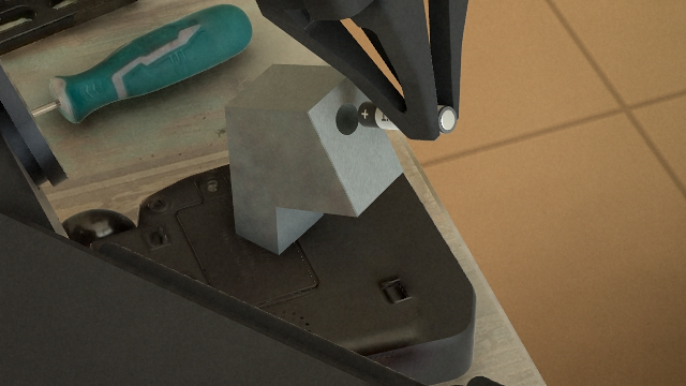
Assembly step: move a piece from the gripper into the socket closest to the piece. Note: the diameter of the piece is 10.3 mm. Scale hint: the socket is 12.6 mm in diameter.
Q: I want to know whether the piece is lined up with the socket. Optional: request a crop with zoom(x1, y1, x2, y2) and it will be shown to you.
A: zoom(320, 50, 430, 160)
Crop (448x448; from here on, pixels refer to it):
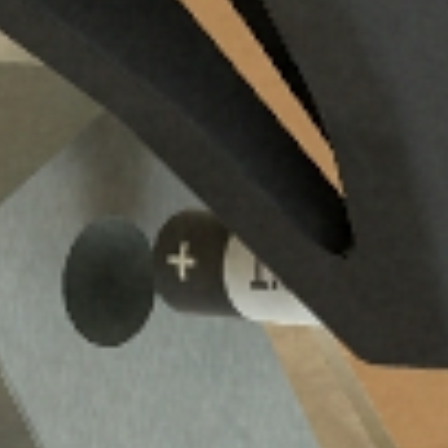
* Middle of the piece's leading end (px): (178, 260)
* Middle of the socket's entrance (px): (110, 281)
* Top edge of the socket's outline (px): (114, 216)
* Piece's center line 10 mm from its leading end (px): (253, 265)
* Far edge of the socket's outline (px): (157, 284)
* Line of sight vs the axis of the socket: 44°
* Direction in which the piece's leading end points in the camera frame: [-0.70, -0.08, 0.71]
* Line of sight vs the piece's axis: 45°
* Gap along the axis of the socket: 1.0 cm
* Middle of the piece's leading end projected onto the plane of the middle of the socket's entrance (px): (105, 255)

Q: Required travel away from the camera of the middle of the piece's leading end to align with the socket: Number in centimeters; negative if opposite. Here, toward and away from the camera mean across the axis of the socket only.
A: 0.1

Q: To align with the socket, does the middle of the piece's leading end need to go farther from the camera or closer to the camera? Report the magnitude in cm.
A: 0.1 cm farther
